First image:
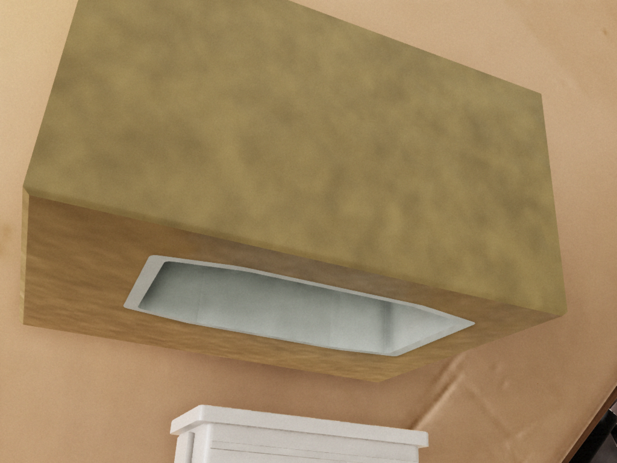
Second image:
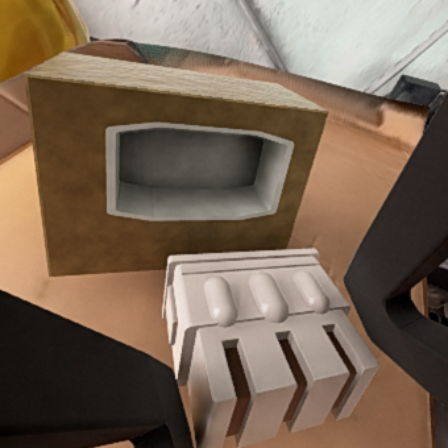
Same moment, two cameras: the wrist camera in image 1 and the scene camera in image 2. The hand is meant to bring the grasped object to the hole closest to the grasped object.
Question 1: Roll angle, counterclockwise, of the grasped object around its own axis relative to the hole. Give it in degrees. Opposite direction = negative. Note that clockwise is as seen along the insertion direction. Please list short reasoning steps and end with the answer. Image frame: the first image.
Across its leading end, its midline runs from [184, 412] to [400, 437]
Matched to the hole, that would run from [183, 412] to [400, 437]
So it's rolled about 1° clockwise
=> -1
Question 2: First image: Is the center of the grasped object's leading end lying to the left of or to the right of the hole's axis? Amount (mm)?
Right, 1.7 mm
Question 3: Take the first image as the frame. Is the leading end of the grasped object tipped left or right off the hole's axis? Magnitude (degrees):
Left, 1°
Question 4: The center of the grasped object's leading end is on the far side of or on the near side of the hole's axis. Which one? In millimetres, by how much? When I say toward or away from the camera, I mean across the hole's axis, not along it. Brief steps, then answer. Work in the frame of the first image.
The first image: leading end at [298, 425], hole at [296, 315]
The second image: leading end at [241, 279], hole at [204, 177]
Let g be the gap along the axis, d the offset away from the first image's camera, and s the offset to the right in the first image
s ≈ 1.7 mm
In the first image it looks 20.1 mm out along the axis: 0.95 g + 0.31 d = 20.1
In the second image it looks 31.3 mm out along the axis: 0.49 g + 0.87 d + 0.06 s = 31.3
Solving: g = 11.6 mm, d = 29.3 mm
=> Far side, 29.3 mm
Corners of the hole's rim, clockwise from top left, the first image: [168, 254], [470, 318], [383, 356], [134, 311]
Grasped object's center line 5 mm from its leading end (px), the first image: [297, 454]
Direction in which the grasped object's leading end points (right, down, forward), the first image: [0.05, -0.90, 0.43]
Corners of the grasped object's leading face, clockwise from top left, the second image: [168, 254], [316, 247], [297, 298], [161, 314]
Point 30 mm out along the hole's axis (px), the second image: [232, 250]
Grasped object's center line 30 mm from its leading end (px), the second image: [284, 386]
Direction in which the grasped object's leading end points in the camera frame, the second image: [-0.29, -0.47, 0.83]
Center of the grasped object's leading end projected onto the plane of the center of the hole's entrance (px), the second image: [231, 252]
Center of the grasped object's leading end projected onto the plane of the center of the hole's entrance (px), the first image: [303, 363]
